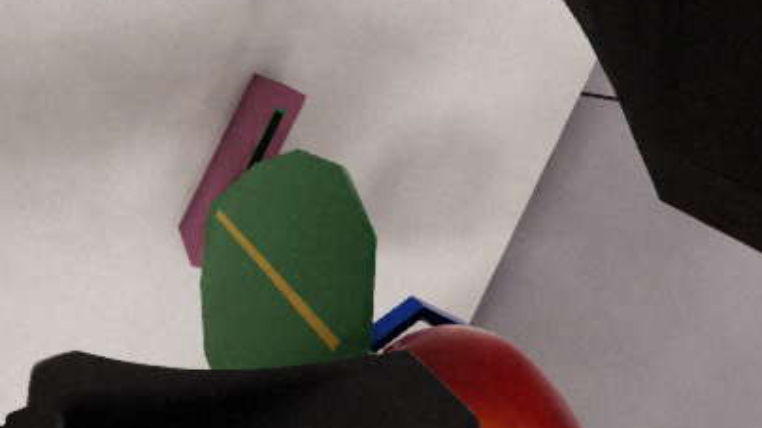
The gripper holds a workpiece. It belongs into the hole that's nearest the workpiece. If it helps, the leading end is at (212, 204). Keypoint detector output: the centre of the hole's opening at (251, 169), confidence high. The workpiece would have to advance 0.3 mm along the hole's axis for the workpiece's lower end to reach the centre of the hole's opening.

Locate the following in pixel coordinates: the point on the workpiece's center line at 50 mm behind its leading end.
(253, 249)

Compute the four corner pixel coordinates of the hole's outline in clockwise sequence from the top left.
(275, 110), (283, 114), (227, 227), (218, 224)

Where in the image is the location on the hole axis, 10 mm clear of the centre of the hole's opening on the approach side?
(257, 176)

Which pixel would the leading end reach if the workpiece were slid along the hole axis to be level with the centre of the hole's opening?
(212, 204)

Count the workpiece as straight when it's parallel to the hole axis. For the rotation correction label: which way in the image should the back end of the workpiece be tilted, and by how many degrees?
Left, 5°

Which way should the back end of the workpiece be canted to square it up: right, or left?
It should be canted left.

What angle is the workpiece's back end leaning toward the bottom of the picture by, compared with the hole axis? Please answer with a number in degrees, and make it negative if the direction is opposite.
-2

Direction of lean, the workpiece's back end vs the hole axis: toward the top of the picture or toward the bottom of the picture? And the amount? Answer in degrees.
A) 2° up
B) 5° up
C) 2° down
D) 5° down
A

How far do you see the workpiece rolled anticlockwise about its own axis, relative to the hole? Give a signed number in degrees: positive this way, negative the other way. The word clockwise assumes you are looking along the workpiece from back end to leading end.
0

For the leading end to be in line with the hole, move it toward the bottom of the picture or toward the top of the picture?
up

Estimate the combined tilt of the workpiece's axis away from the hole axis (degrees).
5°
